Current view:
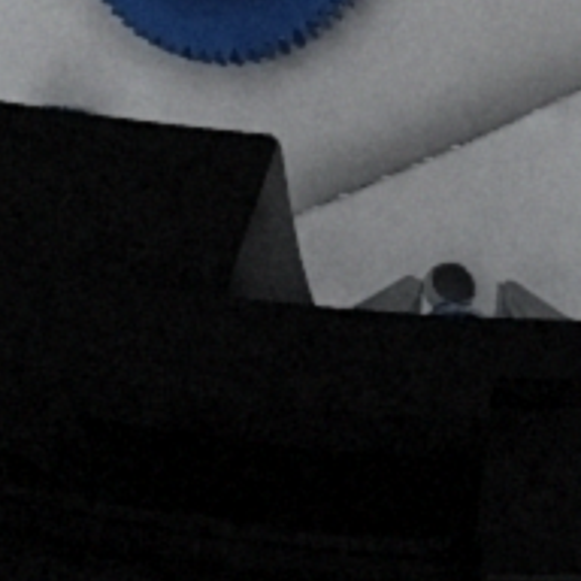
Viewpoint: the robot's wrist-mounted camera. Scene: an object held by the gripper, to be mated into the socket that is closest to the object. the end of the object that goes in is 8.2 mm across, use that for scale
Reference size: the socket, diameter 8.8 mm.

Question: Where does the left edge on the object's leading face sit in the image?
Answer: [426, 322]

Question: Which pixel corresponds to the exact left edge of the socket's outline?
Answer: [422, 287]

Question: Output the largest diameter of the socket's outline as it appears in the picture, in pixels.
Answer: 51

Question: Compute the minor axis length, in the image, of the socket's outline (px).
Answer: 49

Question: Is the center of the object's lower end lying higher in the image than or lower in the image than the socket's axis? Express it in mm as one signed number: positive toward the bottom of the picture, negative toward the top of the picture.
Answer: 4.9

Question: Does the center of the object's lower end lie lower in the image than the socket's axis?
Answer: yes

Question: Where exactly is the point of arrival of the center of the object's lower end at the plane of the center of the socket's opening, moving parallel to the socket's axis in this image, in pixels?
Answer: [456, 314]

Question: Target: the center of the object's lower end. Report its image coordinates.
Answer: [451, 322]

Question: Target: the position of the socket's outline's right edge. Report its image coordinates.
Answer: [474, 288]

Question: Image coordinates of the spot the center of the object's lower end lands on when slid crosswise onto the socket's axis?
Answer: [443, 294]

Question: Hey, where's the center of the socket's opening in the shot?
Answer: [448, 287]
